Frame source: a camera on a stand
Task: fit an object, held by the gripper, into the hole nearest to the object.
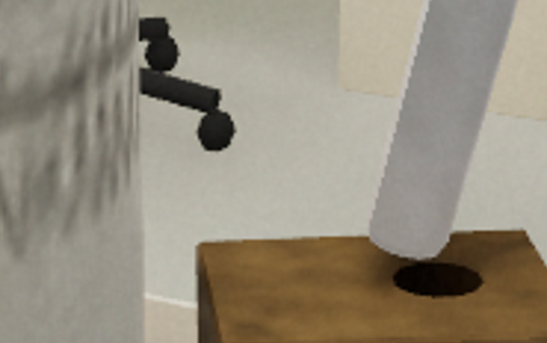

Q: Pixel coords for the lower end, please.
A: (402, 245)
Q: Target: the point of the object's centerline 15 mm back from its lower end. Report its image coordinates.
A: (443, 97)
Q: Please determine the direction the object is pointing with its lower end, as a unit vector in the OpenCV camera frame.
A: [-0.22, 0.83, 0.51]
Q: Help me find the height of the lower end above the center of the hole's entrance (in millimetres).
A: 3.1 mm
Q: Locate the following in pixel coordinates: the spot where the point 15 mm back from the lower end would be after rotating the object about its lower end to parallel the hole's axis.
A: (408, 89)
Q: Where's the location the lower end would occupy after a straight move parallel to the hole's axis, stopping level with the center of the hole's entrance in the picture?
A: (401, 275)
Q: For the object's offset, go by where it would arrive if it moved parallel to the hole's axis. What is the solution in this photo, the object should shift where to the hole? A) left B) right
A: B
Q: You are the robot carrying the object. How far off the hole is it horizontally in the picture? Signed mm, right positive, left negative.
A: -3.4 mm
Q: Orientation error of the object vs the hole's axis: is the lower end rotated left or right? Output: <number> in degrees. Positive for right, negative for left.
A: -13
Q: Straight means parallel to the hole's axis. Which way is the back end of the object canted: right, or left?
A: It's canted right.
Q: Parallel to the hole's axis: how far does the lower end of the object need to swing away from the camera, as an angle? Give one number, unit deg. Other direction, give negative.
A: -3
